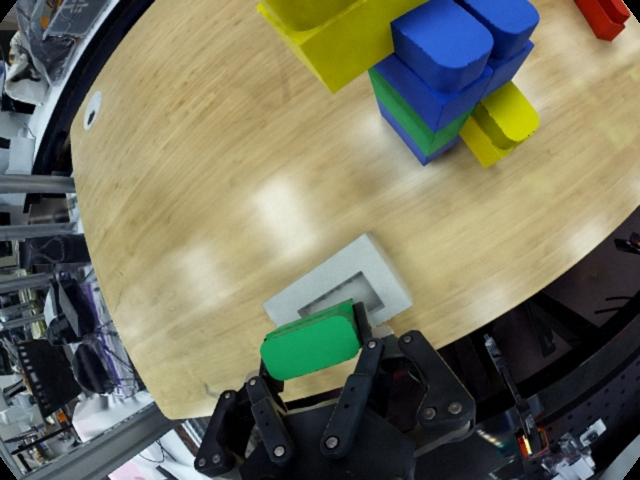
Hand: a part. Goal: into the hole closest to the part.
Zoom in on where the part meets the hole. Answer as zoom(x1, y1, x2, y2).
zoom(240, 260, 410, 430)
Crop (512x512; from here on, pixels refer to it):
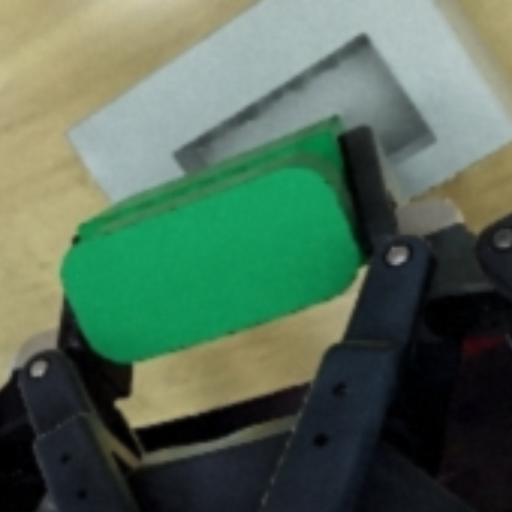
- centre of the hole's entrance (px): (298, 149)
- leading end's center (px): (251, 211)
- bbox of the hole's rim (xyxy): [170, 31, 438, 251]
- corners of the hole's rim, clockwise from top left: (170, 153), (364, 31), (438, 141), (238, 251)
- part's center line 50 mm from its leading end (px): (212, 261)
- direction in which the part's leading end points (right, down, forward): [0.17, 0.12, 0.98]
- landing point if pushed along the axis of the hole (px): (261, 199)
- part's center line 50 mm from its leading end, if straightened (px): (179, 301)

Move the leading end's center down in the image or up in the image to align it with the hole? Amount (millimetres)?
up, 15.8 mm

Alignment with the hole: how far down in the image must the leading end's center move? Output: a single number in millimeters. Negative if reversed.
-15.8

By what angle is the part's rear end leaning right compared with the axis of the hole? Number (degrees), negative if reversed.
8

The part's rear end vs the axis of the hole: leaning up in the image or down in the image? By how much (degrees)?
up, 12 degrees

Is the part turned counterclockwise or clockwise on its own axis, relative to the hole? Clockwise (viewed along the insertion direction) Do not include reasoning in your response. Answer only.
clockwise
